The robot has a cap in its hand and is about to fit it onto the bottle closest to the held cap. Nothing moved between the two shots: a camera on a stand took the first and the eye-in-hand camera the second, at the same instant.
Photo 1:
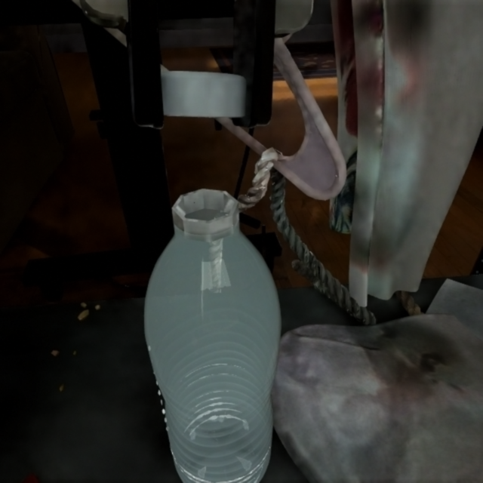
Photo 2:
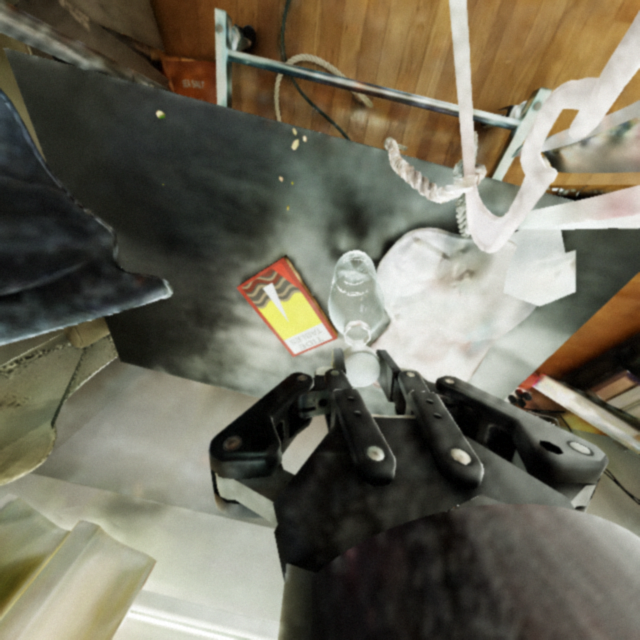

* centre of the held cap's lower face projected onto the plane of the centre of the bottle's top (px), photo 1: (206, 205)
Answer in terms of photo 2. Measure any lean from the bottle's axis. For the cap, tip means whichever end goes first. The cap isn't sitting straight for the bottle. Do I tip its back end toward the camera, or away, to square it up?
Away
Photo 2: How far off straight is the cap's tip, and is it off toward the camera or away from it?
15.0°, away from the camera
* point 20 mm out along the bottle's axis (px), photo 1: (201, 154)
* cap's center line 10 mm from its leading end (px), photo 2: (360, 368)
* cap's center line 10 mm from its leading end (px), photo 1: (199, 81)
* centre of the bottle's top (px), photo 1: (205, 204)
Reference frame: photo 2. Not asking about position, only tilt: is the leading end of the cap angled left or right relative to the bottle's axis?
left
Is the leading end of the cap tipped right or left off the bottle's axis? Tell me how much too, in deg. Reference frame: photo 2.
9.3° left
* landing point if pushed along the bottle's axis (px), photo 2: (357, 336)
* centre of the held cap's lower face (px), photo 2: (358, 362)
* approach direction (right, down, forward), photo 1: [0.01, 0.80, 0.60]
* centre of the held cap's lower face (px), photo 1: (199, 115)
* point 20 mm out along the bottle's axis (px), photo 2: (357, 350)
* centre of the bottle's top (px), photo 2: (357, 336)
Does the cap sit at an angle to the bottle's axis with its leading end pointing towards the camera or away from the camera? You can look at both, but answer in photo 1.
towards
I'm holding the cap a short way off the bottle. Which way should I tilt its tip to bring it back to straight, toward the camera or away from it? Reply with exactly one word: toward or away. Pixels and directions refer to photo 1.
away
